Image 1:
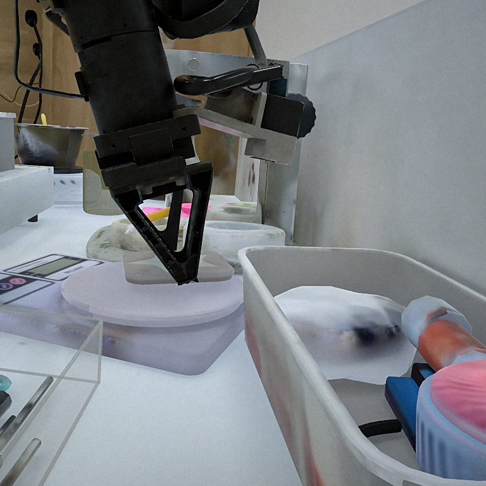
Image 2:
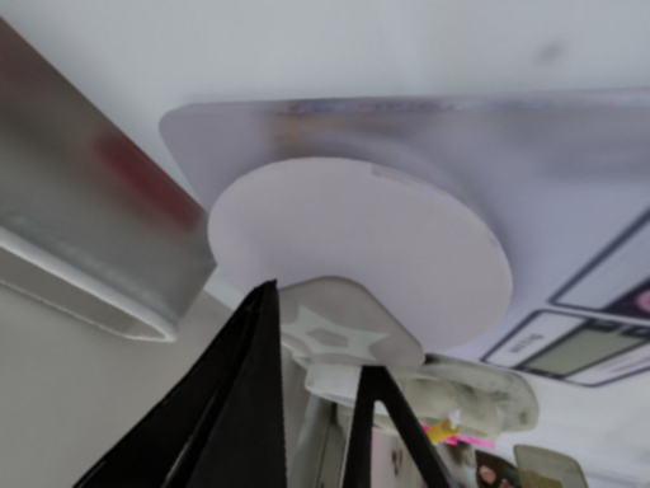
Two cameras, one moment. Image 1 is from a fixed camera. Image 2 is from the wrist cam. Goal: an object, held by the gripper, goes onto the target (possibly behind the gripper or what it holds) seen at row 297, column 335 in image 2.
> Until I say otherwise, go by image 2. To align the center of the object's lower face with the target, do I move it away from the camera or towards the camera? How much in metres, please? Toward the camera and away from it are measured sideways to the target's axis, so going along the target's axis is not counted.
Towards, 0.0228 m

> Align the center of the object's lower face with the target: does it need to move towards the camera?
Yes

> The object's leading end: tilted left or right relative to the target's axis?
Left

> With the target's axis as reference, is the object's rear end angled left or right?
Right
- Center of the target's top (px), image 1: (157, 282)
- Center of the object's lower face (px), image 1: (175, 269)
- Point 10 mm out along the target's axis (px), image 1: (157, 269)
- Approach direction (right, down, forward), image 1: [-0.07, 0.97, 0.22]
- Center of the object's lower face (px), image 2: (330, 326)
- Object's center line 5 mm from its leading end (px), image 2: (328, 335)
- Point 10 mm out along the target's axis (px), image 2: (329, 317)
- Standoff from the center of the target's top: 0.0043 m
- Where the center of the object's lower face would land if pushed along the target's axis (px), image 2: (332, 318)
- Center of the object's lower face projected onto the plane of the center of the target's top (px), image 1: (175, 275)
